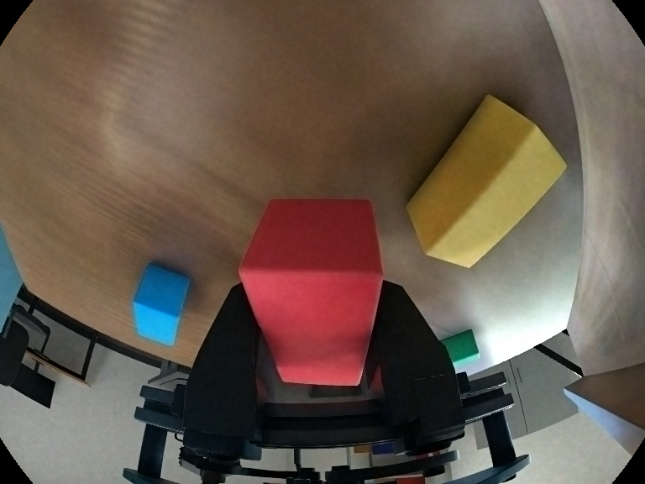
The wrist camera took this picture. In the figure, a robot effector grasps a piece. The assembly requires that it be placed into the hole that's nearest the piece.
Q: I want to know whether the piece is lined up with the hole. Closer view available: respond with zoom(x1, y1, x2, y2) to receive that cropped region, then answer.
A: zoom(170, 184, 470, 484)
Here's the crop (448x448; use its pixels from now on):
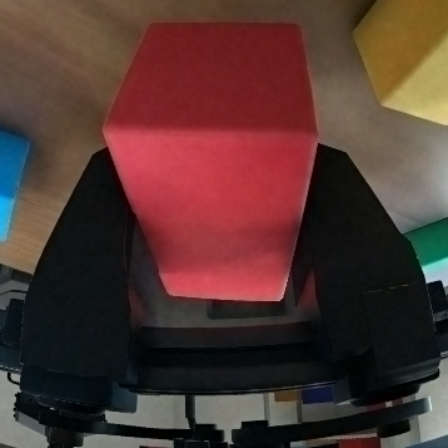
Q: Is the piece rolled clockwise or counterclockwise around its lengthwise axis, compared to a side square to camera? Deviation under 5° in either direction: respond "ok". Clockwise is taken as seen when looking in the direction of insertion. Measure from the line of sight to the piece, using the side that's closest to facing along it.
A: Clockwise
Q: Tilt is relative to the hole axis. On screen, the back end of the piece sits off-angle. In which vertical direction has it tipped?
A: Up
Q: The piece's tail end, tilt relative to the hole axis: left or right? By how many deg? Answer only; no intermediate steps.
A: Left, 0.7°
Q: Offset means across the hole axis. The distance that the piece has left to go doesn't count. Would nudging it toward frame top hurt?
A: No
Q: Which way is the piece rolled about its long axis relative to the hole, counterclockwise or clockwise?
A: Clockwise
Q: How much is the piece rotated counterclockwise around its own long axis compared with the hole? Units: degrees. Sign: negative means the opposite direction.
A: -5.8
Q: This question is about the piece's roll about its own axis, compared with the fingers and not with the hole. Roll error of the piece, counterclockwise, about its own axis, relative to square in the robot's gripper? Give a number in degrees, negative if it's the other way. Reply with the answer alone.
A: -5.8
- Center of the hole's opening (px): (251, 274)
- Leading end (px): (228, 251)
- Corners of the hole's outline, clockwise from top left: (205, 235), (291, 230), (300, 313), (207, 319)
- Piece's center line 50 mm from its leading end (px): (219, 118)
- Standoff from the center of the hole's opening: 28.0 mm
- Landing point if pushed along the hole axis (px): (229, 276)
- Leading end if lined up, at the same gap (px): (255, 248)
